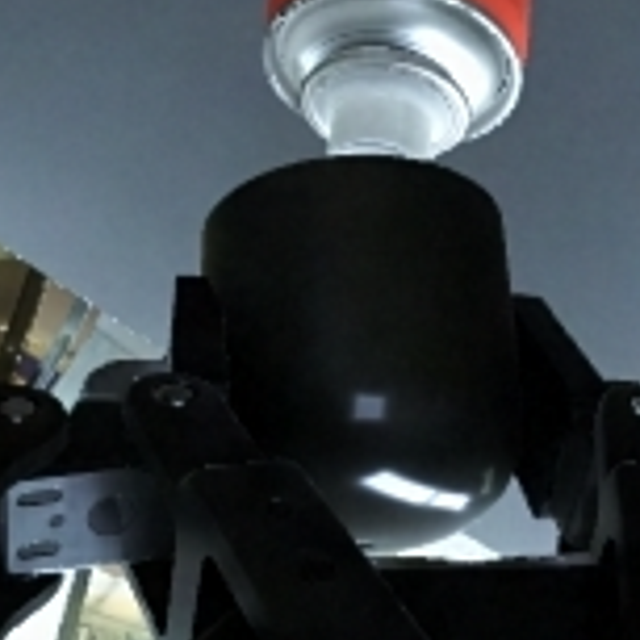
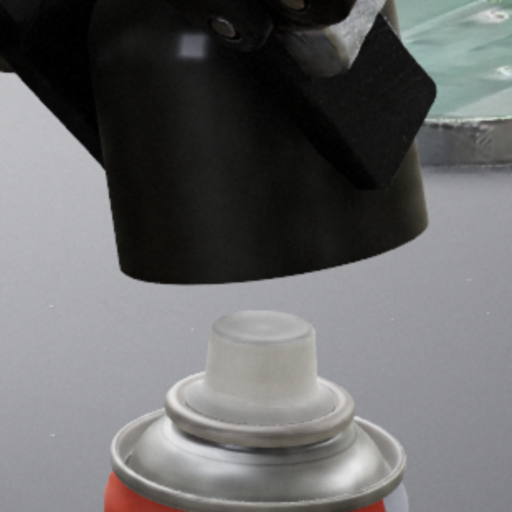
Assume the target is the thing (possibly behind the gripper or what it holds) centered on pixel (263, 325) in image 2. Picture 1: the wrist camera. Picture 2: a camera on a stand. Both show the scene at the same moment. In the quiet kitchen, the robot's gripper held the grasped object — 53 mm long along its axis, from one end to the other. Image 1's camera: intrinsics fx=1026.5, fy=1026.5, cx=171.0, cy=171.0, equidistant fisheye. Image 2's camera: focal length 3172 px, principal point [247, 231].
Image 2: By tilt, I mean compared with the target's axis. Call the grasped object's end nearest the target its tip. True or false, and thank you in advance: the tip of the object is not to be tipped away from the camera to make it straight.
False

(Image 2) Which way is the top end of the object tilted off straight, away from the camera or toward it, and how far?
Away from the camera, 5 degrees

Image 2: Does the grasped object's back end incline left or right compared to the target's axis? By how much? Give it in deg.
10° left
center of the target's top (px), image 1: [374, 171]
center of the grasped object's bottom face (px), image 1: [352, 240]
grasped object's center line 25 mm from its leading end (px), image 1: [358, 374]
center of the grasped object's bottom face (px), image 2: [274, 244]
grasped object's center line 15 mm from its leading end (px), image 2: [261, 156]
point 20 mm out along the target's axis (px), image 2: [267, 211]
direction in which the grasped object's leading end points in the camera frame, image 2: [0.15, 0.97, 0.20]
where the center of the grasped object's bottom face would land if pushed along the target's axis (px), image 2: [270, 327]
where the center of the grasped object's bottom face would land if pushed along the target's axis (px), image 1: [365, 170]
